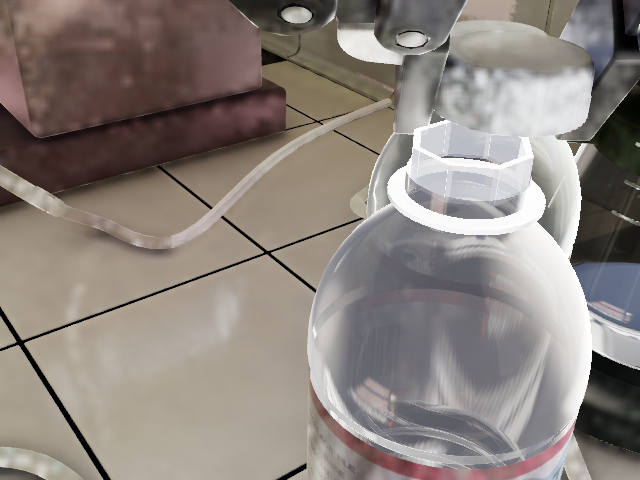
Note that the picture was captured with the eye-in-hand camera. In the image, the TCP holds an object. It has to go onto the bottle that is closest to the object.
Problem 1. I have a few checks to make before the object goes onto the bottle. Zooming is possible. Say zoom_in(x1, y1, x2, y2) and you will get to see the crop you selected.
zoom_in(280, 0, 640, 360)
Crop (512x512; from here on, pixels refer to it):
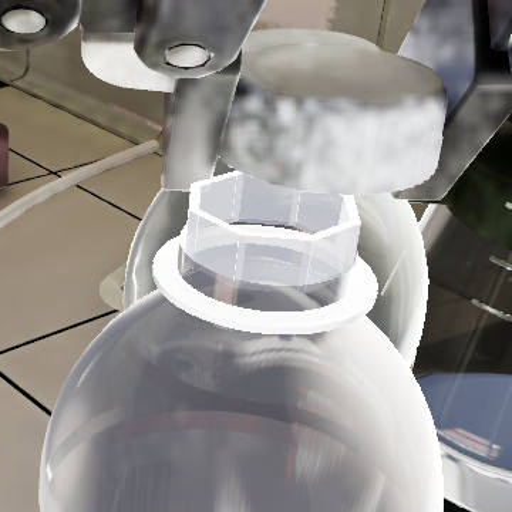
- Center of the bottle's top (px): (273, 202)
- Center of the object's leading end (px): (322, 153)
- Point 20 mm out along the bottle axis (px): (292, 59)
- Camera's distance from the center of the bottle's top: 15.3 cm
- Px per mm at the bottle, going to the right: 7.3
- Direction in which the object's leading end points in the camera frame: [-0.02, 0.86, 0.51]
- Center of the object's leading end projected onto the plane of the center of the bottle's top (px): (314, 199)

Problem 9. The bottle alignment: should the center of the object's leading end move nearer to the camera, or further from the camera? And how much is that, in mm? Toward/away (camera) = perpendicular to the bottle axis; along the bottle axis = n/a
Nearer, 3 mm

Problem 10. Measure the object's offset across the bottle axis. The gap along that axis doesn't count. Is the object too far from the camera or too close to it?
Too far from the camera, by 3 mm.

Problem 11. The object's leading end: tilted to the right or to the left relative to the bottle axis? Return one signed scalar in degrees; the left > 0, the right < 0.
0
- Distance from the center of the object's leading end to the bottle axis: 6 mm
